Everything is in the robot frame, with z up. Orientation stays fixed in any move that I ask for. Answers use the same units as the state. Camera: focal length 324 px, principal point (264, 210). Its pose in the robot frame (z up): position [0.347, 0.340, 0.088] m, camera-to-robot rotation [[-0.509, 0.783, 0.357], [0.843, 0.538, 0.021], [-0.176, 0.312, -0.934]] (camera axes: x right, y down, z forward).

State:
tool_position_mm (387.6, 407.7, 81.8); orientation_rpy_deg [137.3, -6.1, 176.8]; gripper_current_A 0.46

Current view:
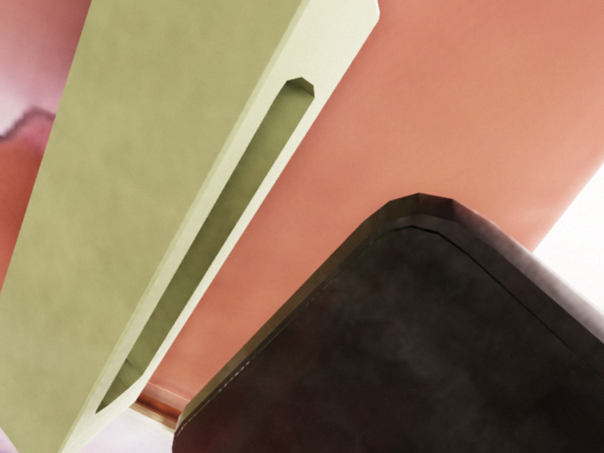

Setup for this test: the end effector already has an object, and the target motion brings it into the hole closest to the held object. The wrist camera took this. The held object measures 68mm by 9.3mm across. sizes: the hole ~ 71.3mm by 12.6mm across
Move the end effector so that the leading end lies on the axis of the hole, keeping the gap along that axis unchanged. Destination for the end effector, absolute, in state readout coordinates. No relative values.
(388.5, 407.3, 83.1)
